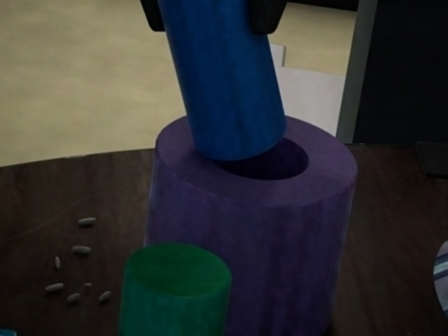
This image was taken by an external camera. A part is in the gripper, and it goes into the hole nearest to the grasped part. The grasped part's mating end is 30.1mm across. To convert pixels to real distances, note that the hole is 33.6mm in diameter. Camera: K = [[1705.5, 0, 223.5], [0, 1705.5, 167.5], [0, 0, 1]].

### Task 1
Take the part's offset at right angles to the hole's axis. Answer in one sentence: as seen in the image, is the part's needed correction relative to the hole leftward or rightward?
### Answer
Its needed correction is rightward.

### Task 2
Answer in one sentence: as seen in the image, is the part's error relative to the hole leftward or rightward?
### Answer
Its error is leftward.

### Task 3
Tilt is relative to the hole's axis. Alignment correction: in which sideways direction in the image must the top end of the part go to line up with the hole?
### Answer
Right

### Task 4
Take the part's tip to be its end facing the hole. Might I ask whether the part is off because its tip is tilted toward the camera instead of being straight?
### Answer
No

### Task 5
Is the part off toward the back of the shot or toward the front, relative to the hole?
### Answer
Toward the front

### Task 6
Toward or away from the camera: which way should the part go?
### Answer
Away from the camera
